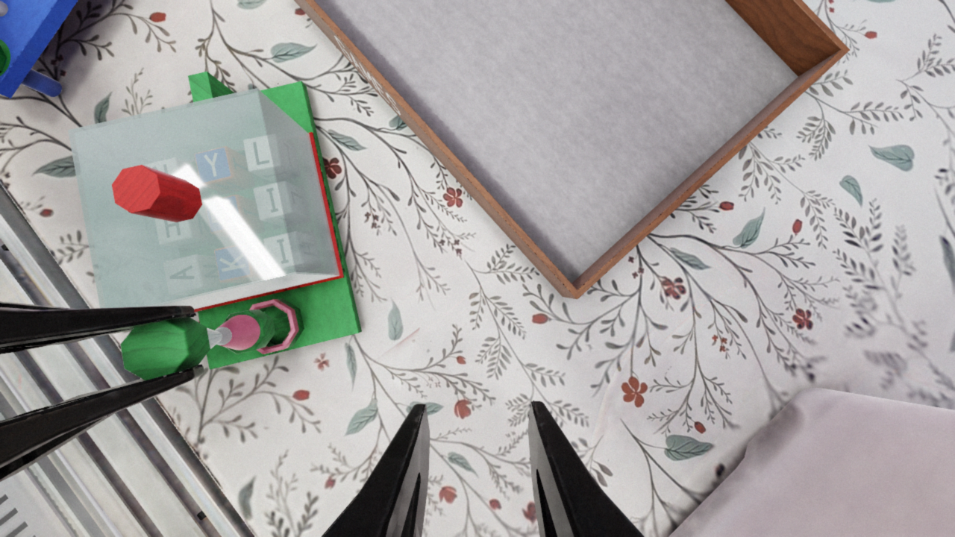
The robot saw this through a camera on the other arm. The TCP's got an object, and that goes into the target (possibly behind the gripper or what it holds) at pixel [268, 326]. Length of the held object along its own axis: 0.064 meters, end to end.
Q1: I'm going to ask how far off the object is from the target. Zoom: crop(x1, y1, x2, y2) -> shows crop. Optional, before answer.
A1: crop(30, 150, 360, 480)
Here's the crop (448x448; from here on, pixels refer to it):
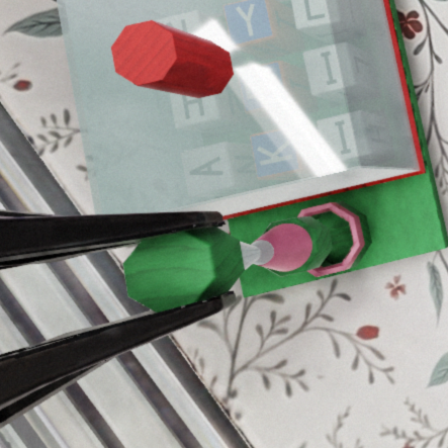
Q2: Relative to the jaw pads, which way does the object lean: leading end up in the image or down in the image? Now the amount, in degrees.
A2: 0 degrees
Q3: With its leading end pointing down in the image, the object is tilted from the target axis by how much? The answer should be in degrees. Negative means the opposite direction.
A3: 1
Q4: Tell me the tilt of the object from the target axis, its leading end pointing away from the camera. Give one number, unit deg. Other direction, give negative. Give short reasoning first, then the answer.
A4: Leading end at (304, 243)
50 mm back along its center line: (209, 262)
If it were straight, that would be at (184, 269)
The difference has a component of 23.9 px toward the camera
At about 3.33 px/mm, that's 23.9 / 3.33 = 7.2 mm
Its back end leans asin(7.2 / 50) = 8° that way, so its leading end points away from the camera
Final answer: 8
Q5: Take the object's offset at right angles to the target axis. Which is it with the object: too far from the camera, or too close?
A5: Too close to the camera, 2.3 mm.
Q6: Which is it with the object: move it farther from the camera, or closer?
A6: Move it farther from the camera, 2.3 mm.
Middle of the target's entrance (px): (322, 239)
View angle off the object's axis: 28 degrees
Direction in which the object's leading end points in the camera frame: [-0.14, 0.08, 0.99]
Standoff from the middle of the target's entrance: 15.0 mm
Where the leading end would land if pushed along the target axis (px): (327, 238)
